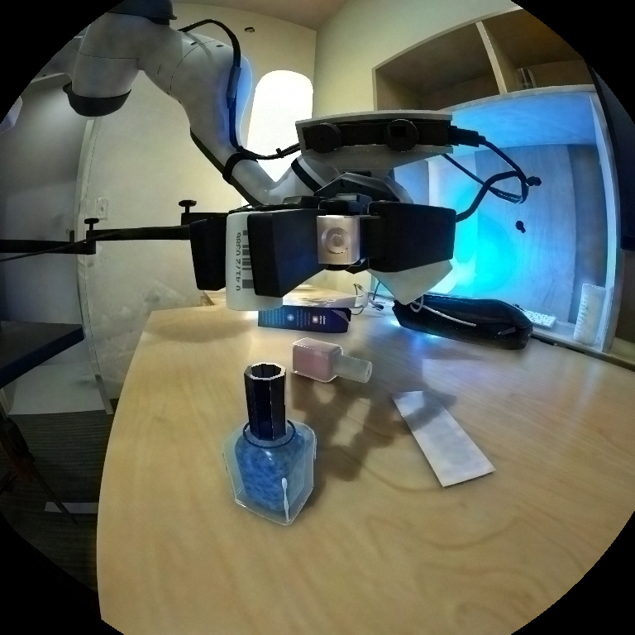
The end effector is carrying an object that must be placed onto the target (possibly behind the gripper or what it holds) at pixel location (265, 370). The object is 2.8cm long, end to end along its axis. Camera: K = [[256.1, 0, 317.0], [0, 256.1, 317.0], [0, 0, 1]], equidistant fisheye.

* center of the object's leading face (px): [254, 305]
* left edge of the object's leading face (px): [226, 306]
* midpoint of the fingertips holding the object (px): [228, 253]
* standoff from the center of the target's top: 20 mm
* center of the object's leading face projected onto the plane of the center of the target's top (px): [256, 364]
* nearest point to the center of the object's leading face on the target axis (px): [263, 308]

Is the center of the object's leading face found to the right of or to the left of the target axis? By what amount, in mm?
3 mm left

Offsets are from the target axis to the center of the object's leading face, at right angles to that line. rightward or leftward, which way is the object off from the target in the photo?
leftward

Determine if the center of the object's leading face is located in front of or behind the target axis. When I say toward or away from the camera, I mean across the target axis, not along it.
behind

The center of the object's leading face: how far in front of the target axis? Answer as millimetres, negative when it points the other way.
-5
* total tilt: 1°
